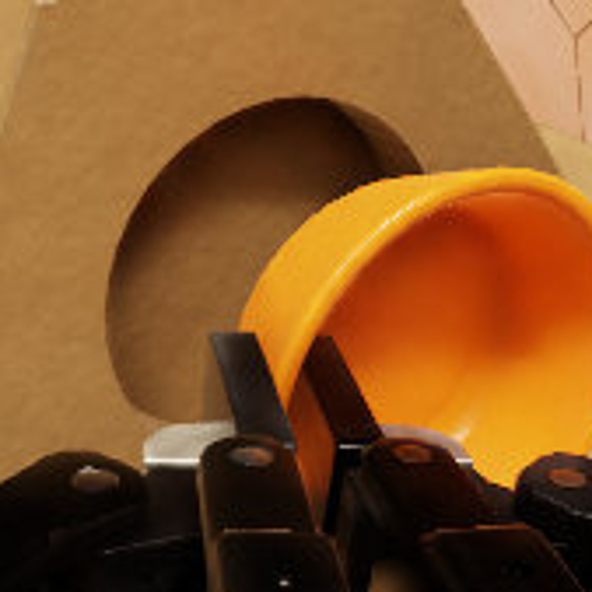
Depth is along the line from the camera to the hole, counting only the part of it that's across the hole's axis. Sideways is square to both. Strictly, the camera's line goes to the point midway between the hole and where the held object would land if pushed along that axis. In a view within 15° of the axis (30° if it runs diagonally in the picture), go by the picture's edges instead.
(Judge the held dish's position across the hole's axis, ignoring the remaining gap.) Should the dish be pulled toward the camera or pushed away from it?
pulled

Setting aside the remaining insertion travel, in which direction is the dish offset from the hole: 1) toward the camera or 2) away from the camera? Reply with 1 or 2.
2
